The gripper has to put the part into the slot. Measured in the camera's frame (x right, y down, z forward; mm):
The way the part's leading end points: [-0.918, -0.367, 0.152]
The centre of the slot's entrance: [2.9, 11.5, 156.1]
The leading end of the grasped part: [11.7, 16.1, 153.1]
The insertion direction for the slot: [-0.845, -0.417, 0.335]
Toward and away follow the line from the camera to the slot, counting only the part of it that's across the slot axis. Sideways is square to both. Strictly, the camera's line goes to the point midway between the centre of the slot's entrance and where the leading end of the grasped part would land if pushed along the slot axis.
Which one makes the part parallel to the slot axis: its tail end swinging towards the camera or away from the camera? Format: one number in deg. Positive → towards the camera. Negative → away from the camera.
10.5

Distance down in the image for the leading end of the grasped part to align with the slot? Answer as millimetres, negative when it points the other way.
-0.2

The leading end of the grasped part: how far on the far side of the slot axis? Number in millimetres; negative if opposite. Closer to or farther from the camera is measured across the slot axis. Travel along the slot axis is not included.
0.4

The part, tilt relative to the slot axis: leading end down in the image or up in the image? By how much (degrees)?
down, 5.1 degrees
